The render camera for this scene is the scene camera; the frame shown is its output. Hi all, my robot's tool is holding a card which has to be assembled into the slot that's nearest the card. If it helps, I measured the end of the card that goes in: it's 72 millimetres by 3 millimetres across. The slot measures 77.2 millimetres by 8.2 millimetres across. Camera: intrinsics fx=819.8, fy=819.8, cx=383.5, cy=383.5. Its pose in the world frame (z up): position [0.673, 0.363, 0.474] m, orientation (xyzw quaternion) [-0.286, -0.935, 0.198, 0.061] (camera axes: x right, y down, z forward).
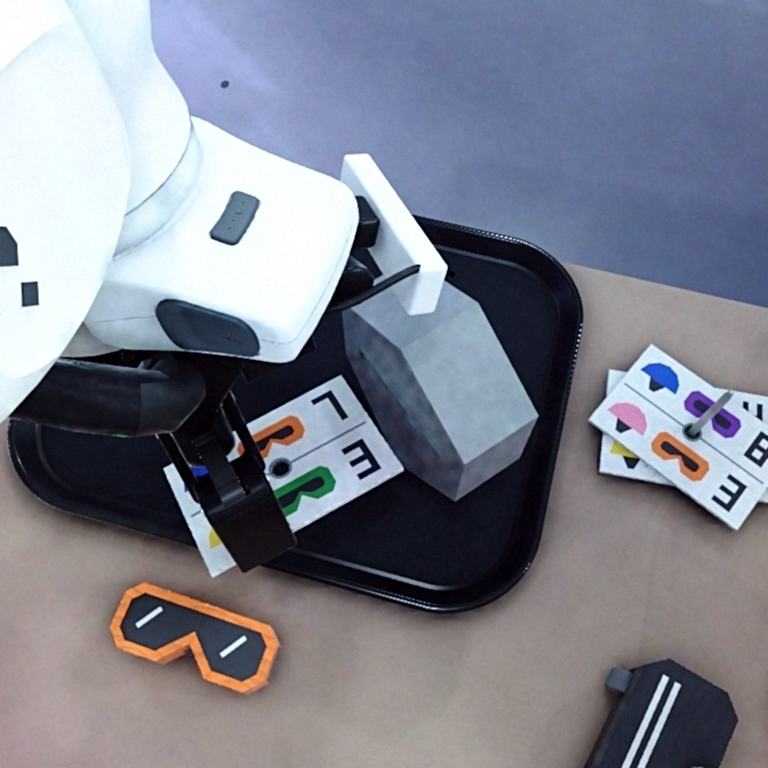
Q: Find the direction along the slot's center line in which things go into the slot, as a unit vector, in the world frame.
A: [-1.00, 0.00, 0.00]

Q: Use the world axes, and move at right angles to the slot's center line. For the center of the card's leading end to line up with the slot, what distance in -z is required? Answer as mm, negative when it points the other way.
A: -10.6

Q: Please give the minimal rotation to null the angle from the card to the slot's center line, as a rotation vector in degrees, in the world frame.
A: [0, -1, 4]

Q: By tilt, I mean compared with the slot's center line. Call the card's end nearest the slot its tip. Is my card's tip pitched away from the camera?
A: No.

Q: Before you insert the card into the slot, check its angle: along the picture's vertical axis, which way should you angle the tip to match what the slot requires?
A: Up

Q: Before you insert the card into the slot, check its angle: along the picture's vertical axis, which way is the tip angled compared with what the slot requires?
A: Down

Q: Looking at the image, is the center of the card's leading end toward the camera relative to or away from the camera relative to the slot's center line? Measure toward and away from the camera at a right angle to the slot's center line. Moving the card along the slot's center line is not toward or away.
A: away

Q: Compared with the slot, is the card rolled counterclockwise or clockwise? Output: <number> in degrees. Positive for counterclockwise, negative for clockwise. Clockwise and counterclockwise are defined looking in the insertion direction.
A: 13

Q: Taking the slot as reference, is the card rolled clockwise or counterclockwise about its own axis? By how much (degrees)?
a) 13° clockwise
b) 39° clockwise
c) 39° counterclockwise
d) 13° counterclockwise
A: d
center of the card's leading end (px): (371,420)
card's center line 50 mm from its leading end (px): (289,465)
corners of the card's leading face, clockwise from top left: (341,375), (403,467), (403,470), (342,378)
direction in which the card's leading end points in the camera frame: [0.87, -0.46, 0.18]
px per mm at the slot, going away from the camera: 0.4
